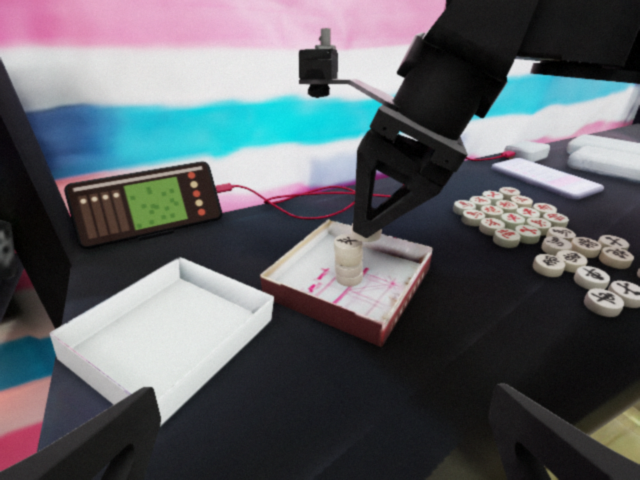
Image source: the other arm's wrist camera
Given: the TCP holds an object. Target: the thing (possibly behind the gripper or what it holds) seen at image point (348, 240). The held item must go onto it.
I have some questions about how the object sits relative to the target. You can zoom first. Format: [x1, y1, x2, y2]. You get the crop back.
[320, 200, 430, 310]
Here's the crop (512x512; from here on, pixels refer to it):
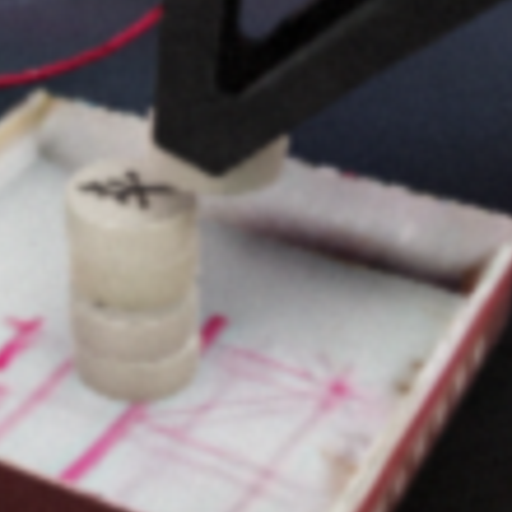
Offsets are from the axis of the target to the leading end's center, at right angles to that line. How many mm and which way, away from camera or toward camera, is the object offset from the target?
3 mm toward the camera.
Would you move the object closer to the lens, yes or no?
No
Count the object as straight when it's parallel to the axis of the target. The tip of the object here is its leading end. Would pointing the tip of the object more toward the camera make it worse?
Yes
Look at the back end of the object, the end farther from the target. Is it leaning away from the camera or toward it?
Away
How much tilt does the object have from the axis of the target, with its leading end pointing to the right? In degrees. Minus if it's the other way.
-1
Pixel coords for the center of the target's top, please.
[130, 190]
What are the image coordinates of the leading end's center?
[214, 167]
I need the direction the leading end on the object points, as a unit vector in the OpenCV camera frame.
[-0.01, 0.90, 0.43]
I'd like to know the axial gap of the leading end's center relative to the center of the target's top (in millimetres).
8 mm
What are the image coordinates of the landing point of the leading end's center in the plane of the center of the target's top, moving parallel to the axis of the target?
[212, 201]
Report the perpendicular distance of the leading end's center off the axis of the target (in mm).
16 mm
